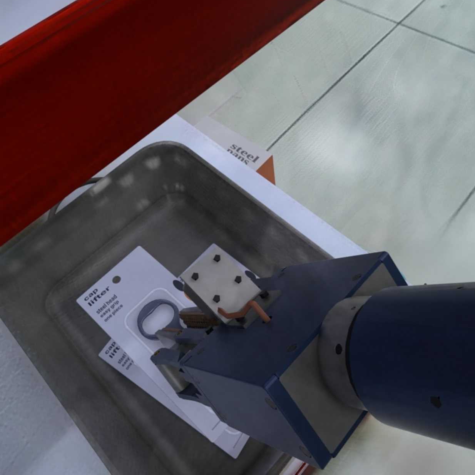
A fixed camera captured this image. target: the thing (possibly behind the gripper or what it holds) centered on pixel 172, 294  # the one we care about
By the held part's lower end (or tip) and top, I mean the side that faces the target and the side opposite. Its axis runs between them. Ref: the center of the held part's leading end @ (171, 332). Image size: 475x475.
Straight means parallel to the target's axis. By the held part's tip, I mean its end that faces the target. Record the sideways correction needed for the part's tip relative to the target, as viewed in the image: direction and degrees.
Right, 3°
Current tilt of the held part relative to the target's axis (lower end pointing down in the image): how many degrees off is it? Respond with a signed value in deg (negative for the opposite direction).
+1
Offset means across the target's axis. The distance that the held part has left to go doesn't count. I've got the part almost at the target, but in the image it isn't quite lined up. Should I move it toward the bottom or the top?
top
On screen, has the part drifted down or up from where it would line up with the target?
Down
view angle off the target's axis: 27°
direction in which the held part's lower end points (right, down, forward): [0.05, 0.53, 0.85]
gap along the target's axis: 13.0 mm
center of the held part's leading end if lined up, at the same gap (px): (168, 288)
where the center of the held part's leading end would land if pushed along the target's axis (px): (175, 337)
